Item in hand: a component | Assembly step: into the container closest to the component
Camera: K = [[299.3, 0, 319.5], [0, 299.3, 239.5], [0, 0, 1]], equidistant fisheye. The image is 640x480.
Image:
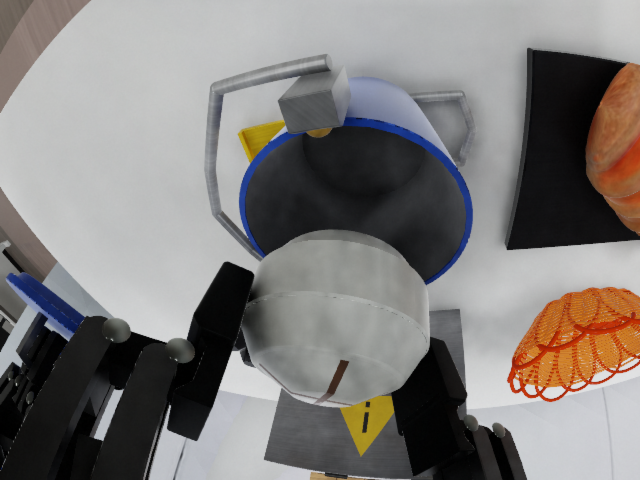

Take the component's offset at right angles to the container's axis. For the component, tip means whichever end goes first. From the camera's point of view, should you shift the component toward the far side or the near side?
The near side

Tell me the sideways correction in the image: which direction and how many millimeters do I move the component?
Right, 1 mm
